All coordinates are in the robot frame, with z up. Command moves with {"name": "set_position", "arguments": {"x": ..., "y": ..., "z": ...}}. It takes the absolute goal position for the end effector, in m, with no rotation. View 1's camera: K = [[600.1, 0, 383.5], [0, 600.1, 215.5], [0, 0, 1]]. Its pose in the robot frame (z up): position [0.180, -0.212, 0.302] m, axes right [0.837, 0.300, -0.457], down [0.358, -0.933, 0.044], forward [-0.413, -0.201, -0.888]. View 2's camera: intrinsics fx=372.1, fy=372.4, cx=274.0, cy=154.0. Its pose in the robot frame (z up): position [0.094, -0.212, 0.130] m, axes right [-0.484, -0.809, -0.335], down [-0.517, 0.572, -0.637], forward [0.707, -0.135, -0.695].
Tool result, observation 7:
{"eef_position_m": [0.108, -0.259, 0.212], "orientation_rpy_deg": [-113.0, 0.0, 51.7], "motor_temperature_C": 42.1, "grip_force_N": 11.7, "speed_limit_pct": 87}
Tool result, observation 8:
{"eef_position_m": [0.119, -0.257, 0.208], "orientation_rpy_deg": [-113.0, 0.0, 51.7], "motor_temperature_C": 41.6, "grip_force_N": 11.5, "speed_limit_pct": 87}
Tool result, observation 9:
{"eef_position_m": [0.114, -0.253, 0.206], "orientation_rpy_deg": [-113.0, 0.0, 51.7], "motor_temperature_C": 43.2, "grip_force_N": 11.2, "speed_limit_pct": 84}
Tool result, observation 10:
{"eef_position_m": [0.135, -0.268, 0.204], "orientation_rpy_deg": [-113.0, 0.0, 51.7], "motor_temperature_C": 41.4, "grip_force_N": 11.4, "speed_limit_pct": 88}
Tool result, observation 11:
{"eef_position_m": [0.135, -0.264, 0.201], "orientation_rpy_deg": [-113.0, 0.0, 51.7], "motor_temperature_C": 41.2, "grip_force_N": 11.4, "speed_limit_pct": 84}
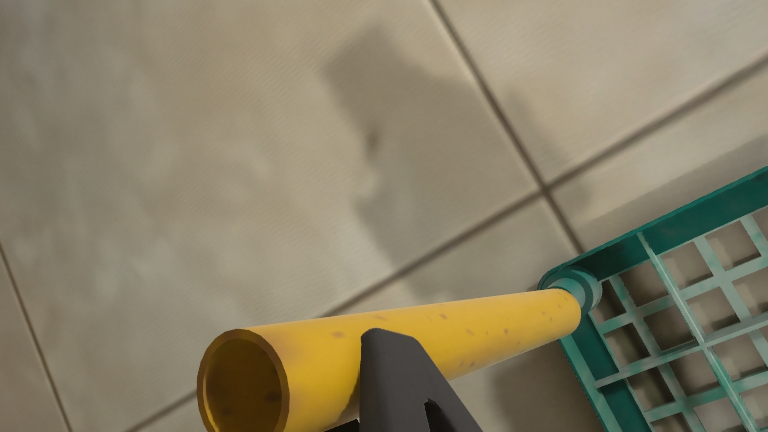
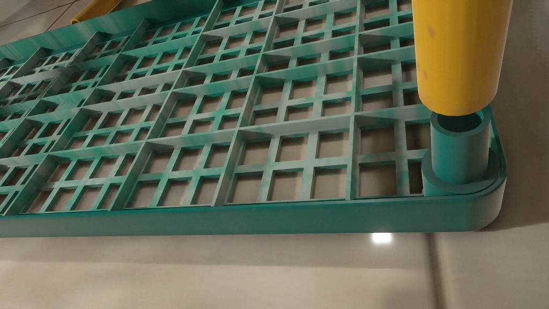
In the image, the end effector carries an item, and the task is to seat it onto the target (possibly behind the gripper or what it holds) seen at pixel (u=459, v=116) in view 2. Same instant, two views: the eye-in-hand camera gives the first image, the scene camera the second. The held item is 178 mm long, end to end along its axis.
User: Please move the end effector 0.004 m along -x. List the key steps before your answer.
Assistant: Now at [0.135, -0.264, 0.201]
Move by [-0.004, 0.000, 0.000]
x: 0.135 - 0.004 = 0.131
y: -0.264 + 0.000 = -0.264
z: 0.201 + 0.000 = 0.201
Final answer: {"name": "set_position", "arguments": {"x": 0.131, "y": -0.264, "z": 0.201}}
